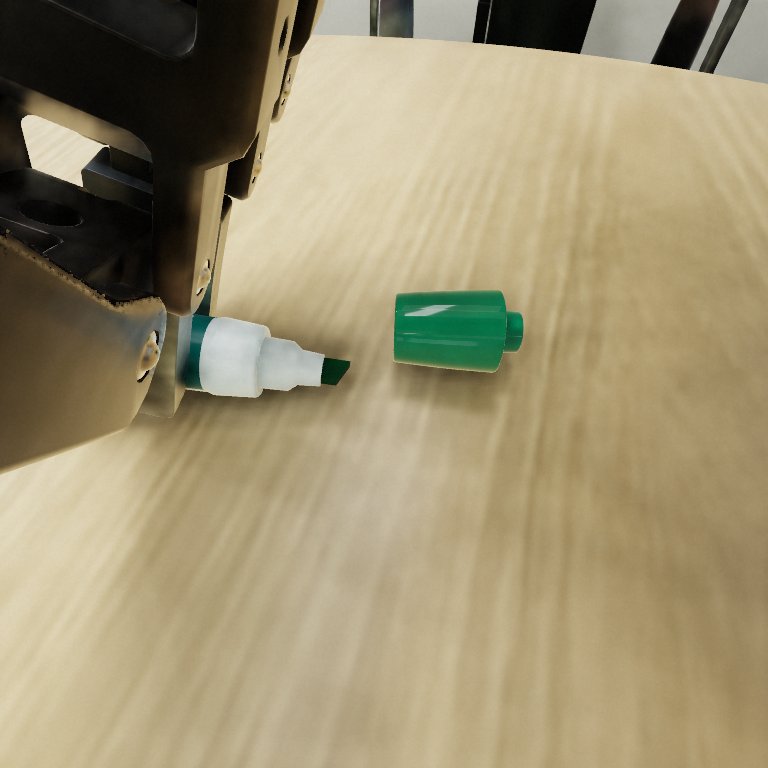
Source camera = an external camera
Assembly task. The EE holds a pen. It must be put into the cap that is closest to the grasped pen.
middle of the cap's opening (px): (394, 327)
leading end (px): (349, 370)
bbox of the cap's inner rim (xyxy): [393, 297, 395, 357]
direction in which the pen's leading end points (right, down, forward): [0.99, 0.14, 0.09]
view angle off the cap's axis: 90°
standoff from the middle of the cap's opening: 9.9 mm
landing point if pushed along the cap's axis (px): (392, 371)
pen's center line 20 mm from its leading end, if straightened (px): (261, 366)
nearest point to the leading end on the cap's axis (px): (351, 326)
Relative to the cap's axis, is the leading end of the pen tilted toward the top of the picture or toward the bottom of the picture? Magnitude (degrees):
6° down
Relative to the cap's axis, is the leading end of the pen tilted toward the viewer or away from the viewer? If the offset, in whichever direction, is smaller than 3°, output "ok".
away
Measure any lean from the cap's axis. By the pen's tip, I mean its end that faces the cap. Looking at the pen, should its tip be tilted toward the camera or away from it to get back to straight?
toward
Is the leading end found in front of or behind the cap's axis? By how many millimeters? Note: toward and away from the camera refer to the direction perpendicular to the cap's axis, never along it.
Hard to tell from this view: somewhere between 6.0 mm in front and 13.0 mm behind. A closer look or another angle would help.
